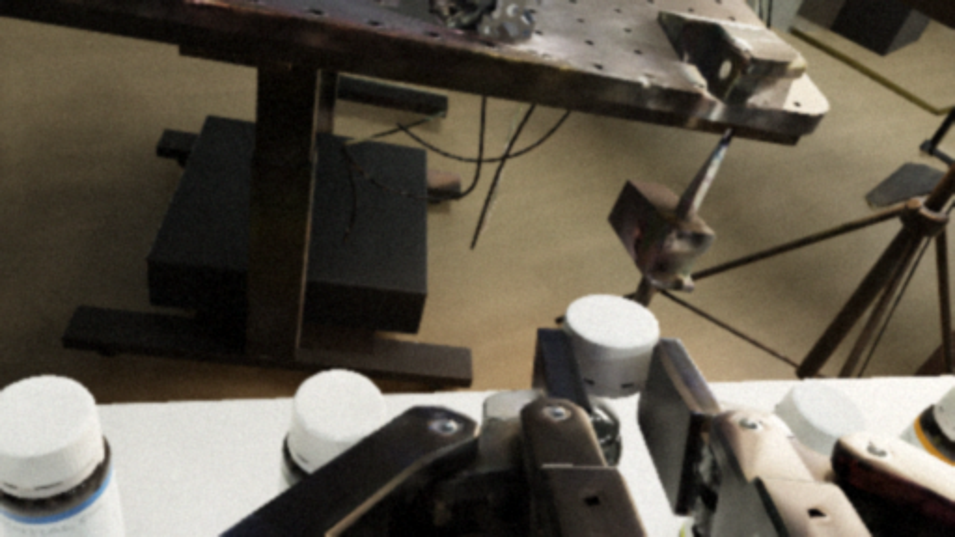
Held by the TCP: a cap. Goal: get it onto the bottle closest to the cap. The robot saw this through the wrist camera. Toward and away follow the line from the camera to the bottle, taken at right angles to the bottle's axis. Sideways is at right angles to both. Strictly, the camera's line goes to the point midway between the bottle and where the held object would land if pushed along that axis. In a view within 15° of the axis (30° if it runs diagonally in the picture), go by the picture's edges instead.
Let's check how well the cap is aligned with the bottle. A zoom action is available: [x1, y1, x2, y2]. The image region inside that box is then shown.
[490, 250, 730, 490]
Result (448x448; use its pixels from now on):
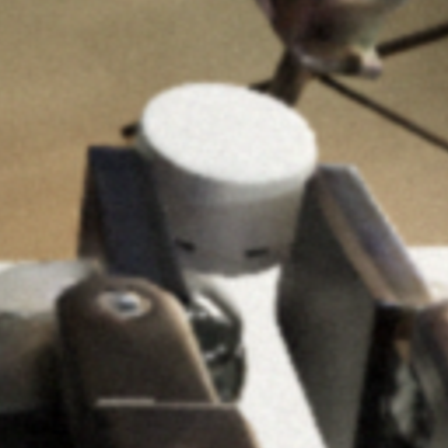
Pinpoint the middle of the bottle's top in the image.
(188, 311)
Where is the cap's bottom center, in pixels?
(209, 221)
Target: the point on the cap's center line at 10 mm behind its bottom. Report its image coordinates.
(223, 155)
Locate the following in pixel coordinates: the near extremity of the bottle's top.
(168, 351)
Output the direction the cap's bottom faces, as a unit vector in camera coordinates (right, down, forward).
[-0.07, 0.85, 0.52]
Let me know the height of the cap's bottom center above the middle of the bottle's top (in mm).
24.2 mm
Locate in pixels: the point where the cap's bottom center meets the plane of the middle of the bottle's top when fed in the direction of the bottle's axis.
(151, 338)
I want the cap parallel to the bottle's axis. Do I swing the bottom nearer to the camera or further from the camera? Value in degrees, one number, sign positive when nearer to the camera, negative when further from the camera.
-5
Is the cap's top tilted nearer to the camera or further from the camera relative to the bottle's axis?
Further
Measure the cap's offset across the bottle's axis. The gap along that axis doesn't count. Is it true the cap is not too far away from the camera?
Yes
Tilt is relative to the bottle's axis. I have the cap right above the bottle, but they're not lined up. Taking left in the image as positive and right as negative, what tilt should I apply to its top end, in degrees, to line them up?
-12°
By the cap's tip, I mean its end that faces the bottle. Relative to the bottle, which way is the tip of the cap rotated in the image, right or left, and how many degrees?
Right, 12 degrees
